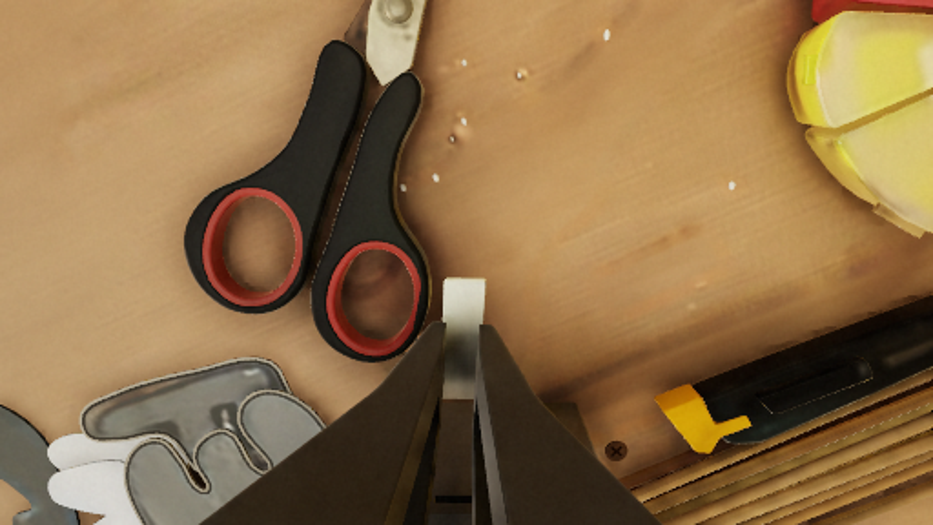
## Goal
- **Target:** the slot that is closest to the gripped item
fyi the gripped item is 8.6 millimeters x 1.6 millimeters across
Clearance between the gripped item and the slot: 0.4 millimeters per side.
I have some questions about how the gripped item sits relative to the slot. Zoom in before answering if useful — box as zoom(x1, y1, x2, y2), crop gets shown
zoom(300, 185, 640, 525)
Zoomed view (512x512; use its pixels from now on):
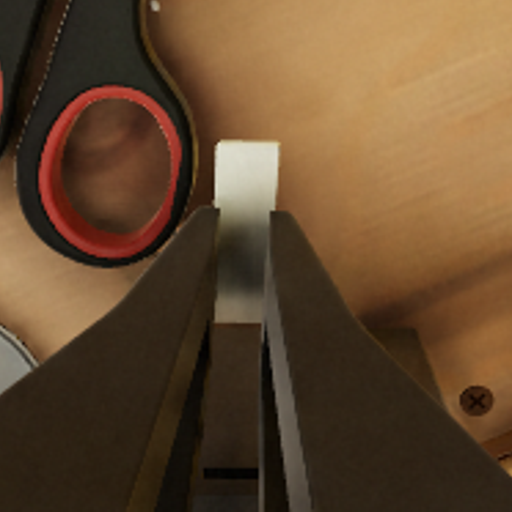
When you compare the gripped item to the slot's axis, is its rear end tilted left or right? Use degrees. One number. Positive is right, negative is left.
3
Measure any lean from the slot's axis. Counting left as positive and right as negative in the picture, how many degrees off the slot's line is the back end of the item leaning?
-3°
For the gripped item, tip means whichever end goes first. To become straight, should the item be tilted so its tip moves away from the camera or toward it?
It should be tilted so its tip moves toward the camera.
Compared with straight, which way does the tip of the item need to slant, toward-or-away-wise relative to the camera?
Toward the camera
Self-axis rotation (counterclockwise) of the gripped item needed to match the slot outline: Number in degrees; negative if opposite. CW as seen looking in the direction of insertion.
-1
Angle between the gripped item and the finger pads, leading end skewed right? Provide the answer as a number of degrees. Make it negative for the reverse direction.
1
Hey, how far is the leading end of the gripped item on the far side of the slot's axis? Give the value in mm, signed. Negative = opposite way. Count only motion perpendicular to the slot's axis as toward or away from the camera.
8
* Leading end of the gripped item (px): (238, 320)
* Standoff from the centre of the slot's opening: 20 mm
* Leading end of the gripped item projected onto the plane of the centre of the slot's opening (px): (240, 437)
